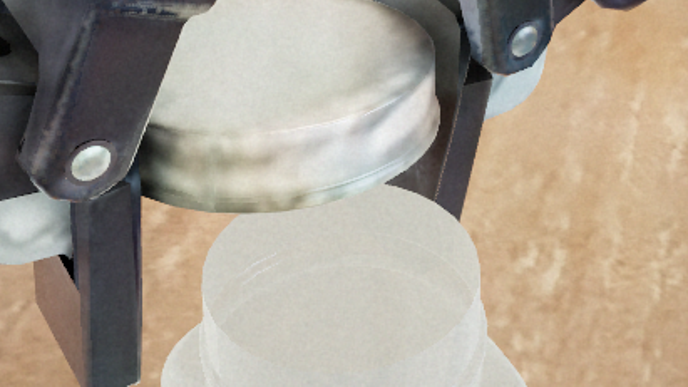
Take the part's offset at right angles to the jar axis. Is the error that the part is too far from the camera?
Yes
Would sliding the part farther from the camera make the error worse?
Yes
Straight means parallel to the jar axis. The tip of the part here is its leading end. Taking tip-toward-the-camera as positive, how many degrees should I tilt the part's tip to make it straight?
-7 degrees
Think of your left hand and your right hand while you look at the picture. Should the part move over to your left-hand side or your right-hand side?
It should move over to the right-hand side.
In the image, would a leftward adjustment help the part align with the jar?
No
